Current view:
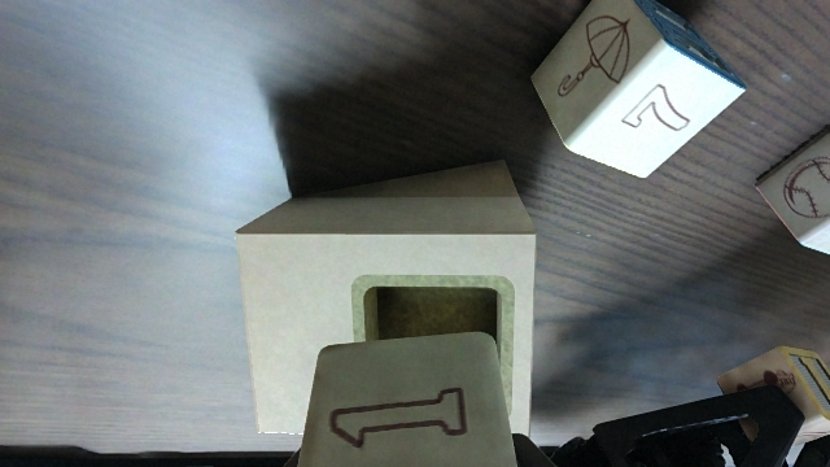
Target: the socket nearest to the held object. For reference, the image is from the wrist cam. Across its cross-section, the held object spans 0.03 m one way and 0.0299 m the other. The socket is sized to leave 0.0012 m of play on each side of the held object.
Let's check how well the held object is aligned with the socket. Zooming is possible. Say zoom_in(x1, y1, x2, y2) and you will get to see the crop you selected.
zoom_in(230, 27, 670, 467)
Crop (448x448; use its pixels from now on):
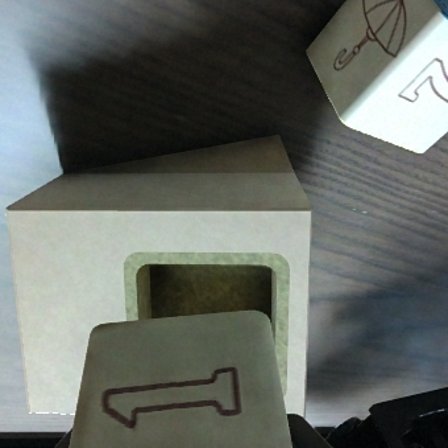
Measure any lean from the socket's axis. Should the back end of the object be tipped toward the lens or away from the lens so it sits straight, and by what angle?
Toward the lens, 20°
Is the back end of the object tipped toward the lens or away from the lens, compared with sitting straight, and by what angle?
Away from the lens, 20°
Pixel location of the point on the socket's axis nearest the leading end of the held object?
(196, 407)
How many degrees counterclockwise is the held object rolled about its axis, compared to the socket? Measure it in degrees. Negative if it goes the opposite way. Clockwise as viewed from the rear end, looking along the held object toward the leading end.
5
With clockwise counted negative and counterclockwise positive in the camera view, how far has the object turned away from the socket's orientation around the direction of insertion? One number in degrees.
+5°
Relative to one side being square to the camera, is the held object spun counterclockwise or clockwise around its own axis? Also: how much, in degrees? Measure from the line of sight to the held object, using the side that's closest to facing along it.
counterclockwise, 6°
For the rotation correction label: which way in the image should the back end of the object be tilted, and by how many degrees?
Left, 8°
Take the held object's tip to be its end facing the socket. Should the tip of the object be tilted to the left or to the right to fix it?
The tip should be tilted to the right.
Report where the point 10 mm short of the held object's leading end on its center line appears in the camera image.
(188, 425)
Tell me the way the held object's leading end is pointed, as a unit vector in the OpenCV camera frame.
[-0.01, -0.58, 0.81]
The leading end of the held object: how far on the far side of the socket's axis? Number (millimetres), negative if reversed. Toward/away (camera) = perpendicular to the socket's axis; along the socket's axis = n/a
-6.4
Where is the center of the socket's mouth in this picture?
(206, 329)
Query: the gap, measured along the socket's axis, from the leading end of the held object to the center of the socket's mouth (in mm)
30.2 mm
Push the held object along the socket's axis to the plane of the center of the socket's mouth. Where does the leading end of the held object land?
(200, 303)
